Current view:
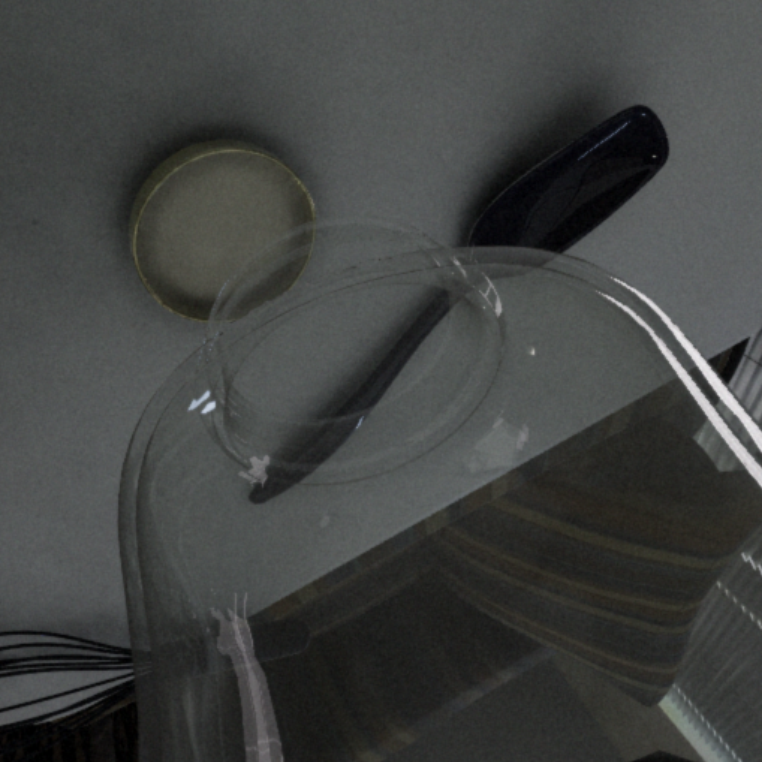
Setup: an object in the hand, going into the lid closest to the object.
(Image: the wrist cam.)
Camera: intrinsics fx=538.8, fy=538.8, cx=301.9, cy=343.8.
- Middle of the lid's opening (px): (230, 244)
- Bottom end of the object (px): (336, 334)
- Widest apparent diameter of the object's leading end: 262 px
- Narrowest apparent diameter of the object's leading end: 202 px
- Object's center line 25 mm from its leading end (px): (369, 411)
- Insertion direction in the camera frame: [-0.38, -0.57, 0.73]
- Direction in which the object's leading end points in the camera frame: [-0.20, -0.61, 0.77]
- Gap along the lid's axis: 79.4 mm
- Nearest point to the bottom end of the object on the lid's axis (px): (322, 385)
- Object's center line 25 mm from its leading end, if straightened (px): (391, 405)
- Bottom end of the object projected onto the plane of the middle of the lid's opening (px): (235, 202)

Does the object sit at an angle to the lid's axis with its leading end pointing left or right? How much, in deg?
10.5° right

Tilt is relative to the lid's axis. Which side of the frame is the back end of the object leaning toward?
Left

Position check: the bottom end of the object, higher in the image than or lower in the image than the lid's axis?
Higher

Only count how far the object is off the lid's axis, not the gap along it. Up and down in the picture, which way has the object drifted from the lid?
Up

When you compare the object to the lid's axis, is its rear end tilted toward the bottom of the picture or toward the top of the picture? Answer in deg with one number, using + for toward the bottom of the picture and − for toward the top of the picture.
0.6

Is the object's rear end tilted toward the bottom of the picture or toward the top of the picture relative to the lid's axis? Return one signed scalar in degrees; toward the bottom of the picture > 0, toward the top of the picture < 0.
0.6

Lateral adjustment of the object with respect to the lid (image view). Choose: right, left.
Left
